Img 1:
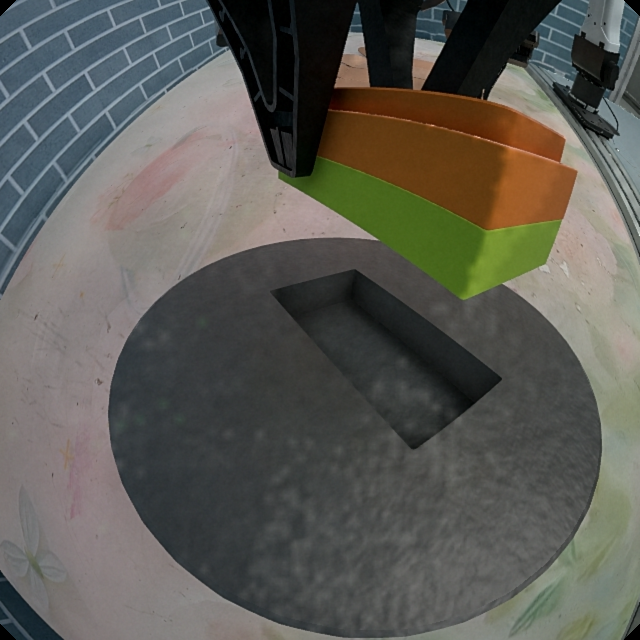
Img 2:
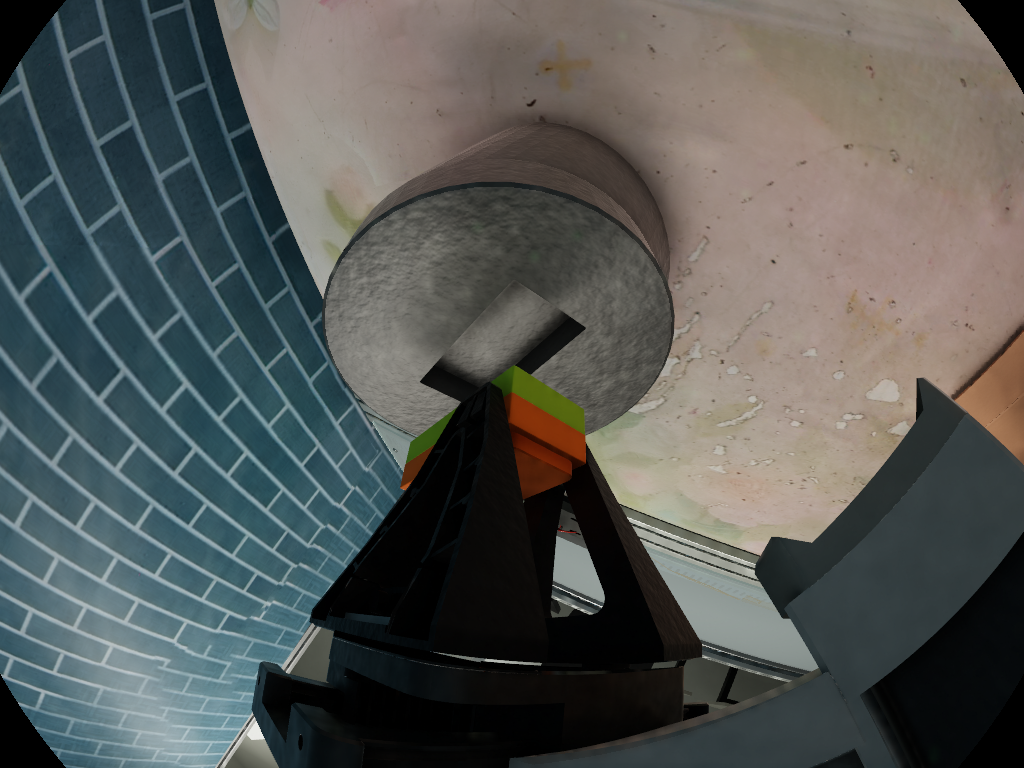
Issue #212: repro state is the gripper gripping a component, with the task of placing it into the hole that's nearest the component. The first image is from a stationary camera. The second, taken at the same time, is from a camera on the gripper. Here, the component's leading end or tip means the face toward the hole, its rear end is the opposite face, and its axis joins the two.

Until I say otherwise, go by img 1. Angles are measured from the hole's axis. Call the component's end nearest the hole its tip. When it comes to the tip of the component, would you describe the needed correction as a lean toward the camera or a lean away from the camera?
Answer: Toward
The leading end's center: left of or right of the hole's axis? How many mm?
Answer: Left, 0.4 mm
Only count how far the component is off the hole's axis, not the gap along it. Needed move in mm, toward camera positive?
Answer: -1.8 mm
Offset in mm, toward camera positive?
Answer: 1.8 mm
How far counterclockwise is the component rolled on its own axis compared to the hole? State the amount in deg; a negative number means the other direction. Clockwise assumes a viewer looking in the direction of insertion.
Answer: -2.5
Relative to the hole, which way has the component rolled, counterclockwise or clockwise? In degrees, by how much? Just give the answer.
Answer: Clockwise, 2.5 degrees
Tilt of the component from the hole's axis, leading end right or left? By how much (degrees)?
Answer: Left, 1.1 degrees
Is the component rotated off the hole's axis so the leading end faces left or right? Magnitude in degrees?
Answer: Left, 1.1 degrees
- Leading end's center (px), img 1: (395, 206)
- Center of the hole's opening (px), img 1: (376, 330)
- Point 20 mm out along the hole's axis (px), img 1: (387, 267)
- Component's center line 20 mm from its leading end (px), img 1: (407, 118)
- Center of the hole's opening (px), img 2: (496, 356)
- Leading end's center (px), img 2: (489, 428)
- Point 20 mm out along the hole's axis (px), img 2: (495, 393)
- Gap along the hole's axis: 36.3 mm
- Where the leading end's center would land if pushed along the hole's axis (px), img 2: (492, 356)
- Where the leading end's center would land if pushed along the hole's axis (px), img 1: (374, 334)
